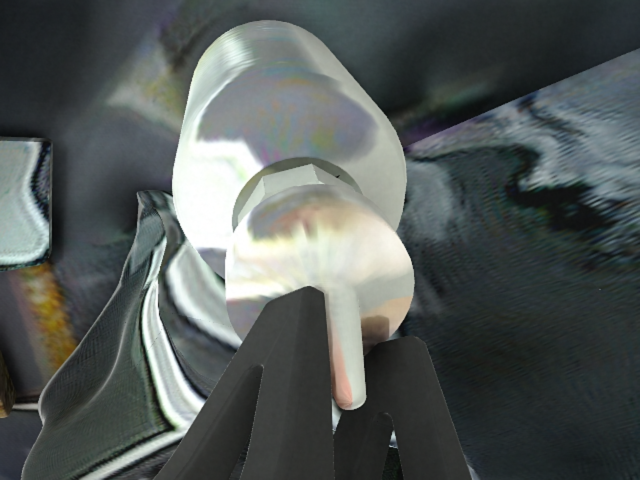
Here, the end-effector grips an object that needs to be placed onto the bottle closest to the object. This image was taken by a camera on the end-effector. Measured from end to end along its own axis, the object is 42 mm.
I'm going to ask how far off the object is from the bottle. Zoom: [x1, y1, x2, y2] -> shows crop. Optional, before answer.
[110, 70, 490, 450]
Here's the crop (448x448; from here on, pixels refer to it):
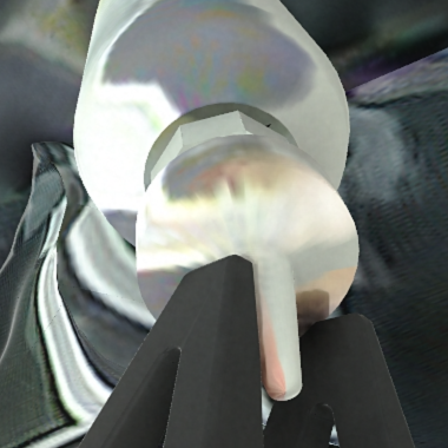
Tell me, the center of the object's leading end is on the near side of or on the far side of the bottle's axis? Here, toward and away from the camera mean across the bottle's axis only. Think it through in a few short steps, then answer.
Leading end at (239, 227), bottle at (230, 202)
Gap along the axis ≈ 14.1 mm
Pushed straight on, it lands at (229, 190)
Its miss has a component of 12.1 px to the near side
Scale that way ≈ 4.35 px/mm
Offset = 12.1 / 4.35 = 2.8 mm
Final answer: near side
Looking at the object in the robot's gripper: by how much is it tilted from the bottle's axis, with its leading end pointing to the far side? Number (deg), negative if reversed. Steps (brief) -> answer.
If it were straight, the object would be seen about 32° from end-on
It's seen about 32° from end-on
Its rear end leans 32 - 32 = 0°
Final answer: 0
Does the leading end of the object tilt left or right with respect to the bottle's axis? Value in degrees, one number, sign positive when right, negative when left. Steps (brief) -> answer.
Leading end at (239, 227)
30 mm back along its center line: (269, 333)
If it were straight, that would be at (267, 334)
The difference has a component of 2.0 px right
At about 6.97 px/mm, that's 2.0 / 6.97 = 0.3 mm
Its rear end leans asin(0.3 / 30) = 1° that way, so its leading end points left
Final answer: -1
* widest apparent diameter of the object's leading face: 204 px
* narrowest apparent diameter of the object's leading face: 173 px
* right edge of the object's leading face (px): (337, 200)
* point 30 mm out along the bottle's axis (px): (253, 291)
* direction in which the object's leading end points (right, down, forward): [-0.16, -0.48, 0.87]
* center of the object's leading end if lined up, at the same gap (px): (240, 239)
